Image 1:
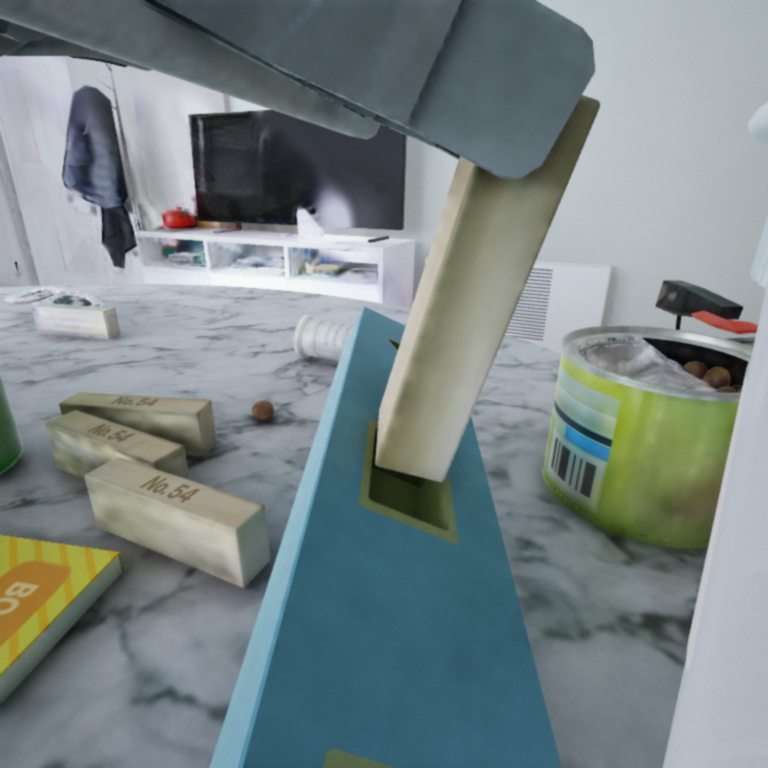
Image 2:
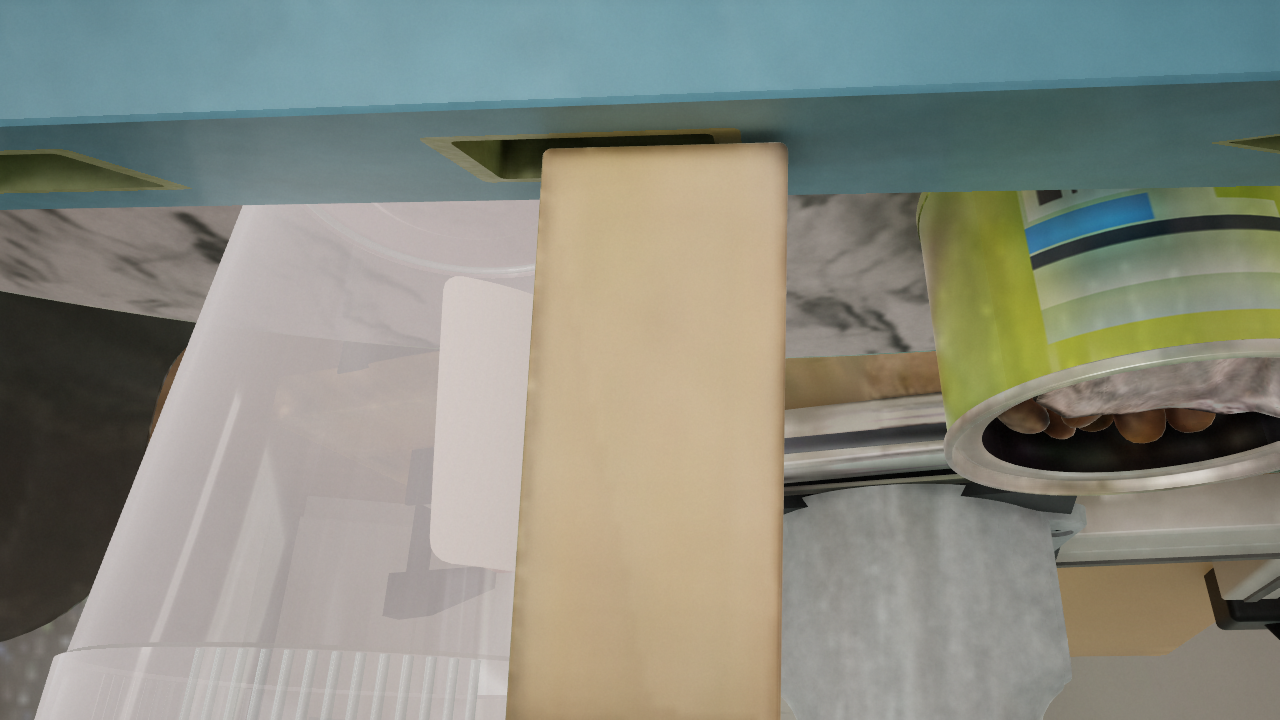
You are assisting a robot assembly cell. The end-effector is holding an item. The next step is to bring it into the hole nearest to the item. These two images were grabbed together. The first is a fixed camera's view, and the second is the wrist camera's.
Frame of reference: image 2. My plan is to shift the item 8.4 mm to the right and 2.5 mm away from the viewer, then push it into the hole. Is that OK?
No. That move goes the wrong way. Tilt the item's tail end 10° away from the viewer, pivoting on its leading end. Shift the item 8.4 mm to the left and 2.5 mm away from the viewer. Then push it straight in.

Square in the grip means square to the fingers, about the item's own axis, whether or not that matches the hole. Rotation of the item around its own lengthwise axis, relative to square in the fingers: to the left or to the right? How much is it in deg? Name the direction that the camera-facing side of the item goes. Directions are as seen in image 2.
left, 9°
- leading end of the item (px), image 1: (407, 443)
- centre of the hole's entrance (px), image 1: (408, 474)
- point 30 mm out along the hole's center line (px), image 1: (477, 362)
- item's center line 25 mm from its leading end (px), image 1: (442, 349)
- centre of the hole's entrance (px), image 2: (594, 159)
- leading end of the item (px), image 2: (671, 172)
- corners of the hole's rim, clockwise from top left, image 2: (447, 141), (712, 133), (722, 174), (501, 179)
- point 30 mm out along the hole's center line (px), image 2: (591, 426)
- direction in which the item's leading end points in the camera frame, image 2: [0.04, -0.98, 0.17]
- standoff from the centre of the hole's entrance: 2.0 mm
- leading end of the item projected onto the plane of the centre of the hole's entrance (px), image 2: (671, 154)
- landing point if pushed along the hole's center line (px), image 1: (404, 450)
